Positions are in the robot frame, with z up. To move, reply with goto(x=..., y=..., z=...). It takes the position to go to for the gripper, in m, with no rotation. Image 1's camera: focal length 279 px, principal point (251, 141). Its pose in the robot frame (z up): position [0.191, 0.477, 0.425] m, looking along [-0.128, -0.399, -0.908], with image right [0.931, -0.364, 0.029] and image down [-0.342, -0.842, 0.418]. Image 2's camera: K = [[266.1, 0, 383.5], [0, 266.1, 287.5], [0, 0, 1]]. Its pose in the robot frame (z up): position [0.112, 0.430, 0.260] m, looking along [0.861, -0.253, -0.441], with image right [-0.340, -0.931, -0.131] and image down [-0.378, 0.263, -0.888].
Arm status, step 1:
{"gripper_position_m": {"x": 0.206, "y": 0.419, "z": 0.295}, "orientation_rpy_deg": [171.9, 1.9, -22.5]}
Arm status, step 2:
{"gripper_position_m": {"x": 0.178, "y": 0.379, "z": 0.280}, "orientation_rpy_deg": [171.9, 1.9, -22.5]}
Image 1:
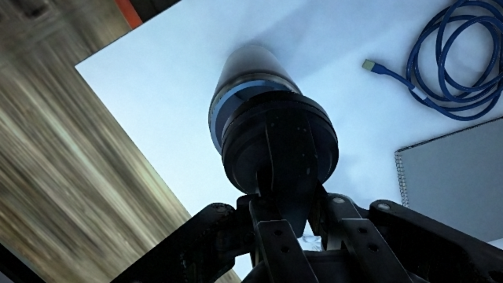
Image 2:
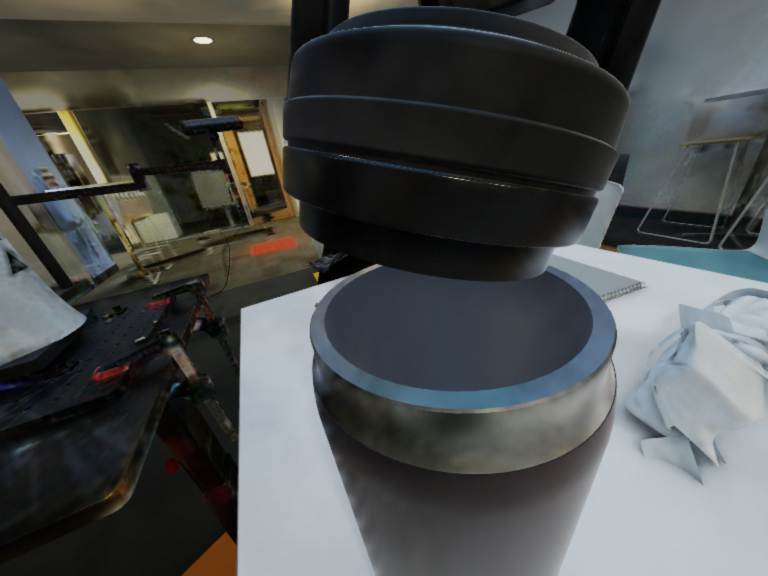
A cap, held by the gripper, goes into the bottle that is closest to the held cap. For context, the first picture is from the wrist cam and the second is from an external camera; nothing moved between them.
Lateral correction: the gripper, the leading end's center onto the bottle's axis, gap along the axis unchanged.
goto(x=0.167, y=0.378, z=0.280)

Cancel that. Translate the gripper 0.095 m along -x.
goto(x=0.083, y=0.379, z=0.280)

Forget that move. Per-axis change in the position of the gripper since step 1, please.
{"x": -0.028, "y": -0.040, "z": -0.015}
